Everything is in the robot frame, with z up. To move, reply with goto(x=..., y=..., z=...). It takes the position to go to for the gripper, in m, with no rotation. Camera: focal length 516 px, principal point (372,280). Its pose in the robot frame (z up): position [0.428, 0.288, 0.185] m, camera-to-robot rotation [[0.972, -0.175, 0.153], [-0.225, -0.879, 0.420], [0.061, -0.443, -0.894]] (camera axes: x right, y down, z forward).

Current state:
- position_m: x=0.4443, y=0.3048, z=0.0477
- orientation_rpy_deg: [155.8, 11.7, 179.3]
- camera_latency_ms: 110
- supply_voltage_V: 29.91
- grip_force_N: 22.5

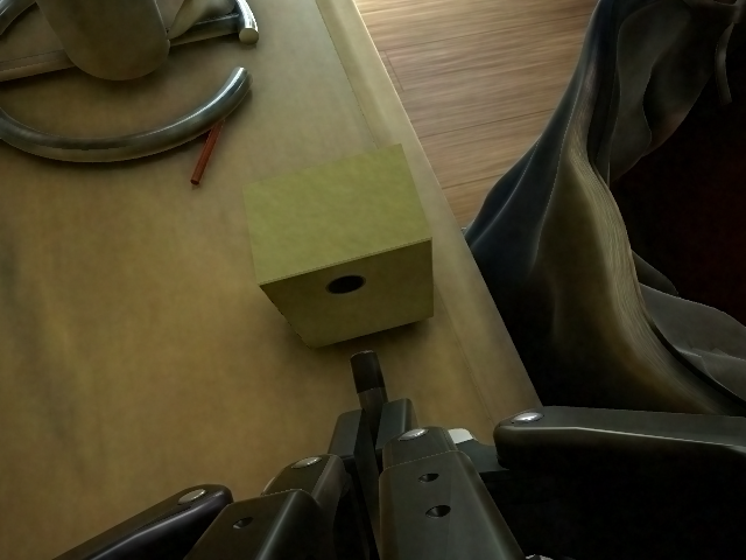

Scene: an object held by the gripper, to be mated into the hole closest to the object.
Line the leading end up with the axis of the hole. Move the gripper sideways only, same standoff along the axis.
goto(x=0.4442, y=0.3048, z=0.0481)
